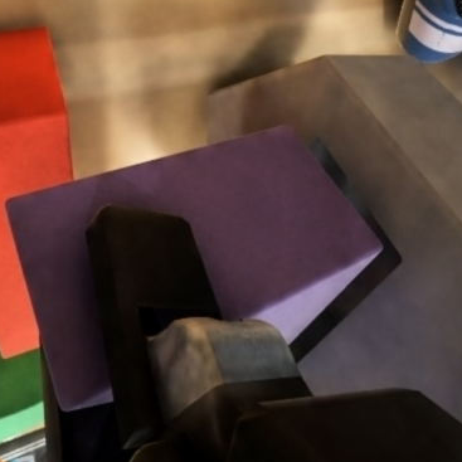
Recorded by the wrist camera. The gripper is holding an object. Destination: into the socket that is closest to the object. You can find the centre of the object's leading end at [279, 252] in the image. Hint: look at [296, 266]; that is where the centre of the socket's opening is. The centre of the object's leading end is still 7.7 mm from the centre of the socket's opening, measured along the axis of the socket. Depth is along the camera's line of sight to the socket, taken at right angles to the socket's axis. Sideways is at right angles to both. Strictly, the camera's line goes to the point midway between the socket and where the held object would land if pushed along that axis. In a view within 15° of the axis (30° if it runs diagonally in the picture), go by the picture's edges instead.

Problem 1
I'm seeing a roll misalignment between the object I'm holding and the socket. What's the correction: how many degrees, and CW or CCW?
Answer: 1.7° CCW
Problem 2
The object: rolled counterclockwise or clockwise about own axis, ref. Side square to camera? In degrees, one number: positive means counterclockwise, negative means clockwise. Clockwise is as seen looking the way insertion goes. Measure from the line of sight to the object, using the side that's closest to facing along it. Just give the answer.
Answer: 16.6
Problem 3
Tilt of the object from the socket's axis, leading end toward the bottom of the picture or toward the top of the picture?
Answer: up
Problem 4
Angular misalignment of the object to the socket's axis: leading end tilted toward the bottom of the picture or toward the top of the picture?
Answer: up
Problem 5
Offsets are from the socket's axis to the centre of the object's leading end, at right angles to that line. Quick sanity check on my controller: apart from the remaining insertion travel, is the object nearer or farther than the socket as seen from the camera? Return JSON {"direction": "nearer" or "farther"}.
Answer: {"direction": "nearer"}
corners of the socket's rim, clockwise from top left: [317, 134], [404, 260], [278, 383], [230, 269]
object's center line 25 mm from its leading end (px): [208, 283]
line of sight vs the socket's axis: 55.0°
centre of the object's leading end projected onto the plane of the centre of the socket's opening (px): [300, 248]
